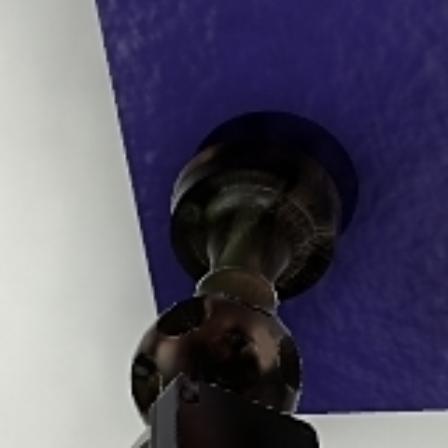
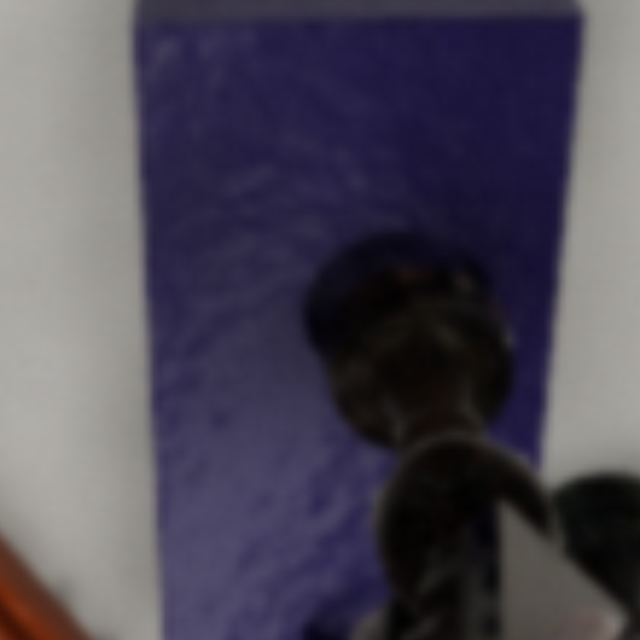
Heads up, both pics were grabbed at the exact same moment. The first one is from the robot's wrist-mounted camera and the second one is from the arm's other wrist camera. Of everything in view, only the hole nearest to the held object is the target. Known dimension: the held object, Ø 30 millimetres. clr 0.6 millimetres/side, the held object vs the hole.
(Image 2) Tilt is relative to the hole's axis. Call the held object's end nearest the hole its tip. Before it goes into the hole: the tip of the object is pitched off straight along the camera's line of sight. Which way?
Away from the lens
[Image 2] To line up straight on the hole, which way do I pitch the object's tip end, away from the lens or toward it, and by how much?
Toward the lens, 5°
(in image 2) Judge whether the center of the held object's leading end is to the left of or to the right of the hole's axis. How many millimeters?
2 mm right
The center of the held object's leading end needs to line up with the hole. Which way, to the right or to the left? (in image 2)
Left
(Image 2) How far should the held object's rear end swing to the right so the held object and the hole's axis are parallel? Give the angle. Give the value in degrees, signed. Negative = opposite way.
-2
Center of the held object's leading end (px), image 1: (257, 208)
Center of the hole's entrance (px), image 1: (272, 189)
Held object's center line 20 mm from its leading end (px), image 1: (244, 276)
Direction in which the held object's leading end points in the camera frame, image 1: [0.09, -0.62, 0.78]
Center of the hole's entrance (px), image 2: (398, 312)
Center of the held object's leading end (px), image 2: (414, 345)
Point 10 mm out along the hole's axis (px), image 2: (404, 348)
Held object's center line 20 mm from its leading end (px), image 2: (432, 416)
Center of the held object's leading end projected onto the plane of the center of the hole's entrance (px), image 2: (409, 315)
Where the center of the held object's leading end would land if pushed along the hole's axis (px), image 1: (262, 186)
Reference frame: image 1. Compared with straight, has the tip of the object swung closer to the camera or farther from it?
closer
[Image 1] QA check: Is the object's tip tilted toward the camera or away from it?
The tip is tilted 5° toward the camera.
